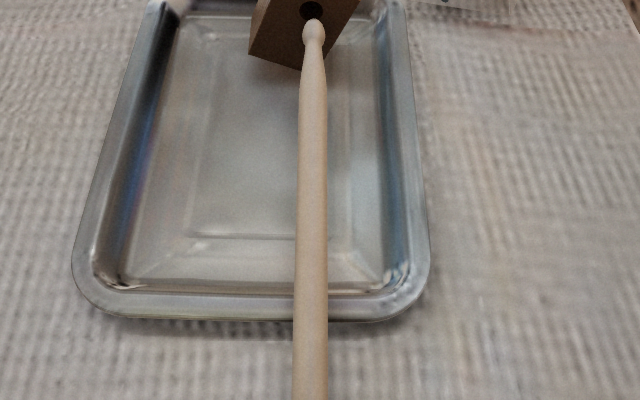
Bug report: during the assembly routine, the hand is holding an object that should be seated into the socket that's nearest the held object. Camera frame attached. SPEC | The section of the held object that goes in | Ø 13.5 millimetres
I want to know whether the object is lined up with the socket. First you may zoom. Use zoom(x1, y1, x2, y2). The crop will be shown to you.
zoom(270, 0, 370, 100)
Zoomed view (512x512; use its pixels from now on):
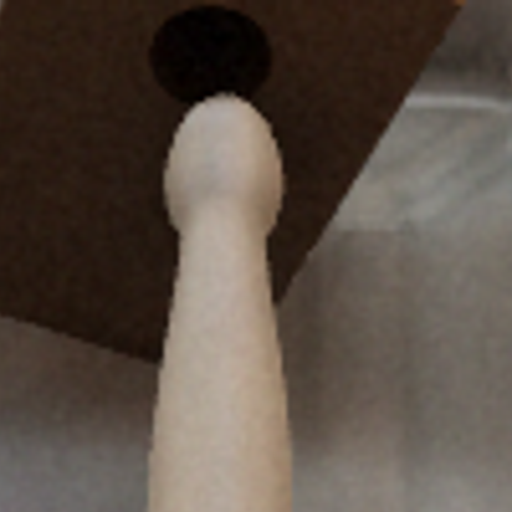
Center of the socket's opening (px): [210, 58]
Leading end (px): [224, 110]
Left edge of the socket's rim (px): [149, 57]
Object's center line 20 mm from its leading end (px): [223, 245]
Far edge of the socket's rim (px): [210, 108]
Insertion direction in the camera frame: [0.00, -0.88, 0.47]
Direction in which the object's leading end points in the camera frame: [0.00, -0.92, 0.39]
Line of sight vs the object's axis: 45.8°
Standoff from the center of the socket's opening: 8.5 mm
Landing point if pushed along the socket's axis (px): [225, 60]
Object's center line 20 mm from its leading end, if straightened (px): [223, 233]
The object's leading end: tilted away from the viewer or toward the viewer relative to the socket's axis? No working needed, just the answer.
Toward
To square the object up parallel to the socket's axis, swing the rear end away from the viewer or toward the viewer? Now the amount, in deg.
5.3° toward
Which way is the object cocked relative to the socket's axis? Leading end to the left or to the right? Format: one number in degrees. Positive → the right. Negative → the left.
0.0
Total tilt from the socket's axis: 5.3°
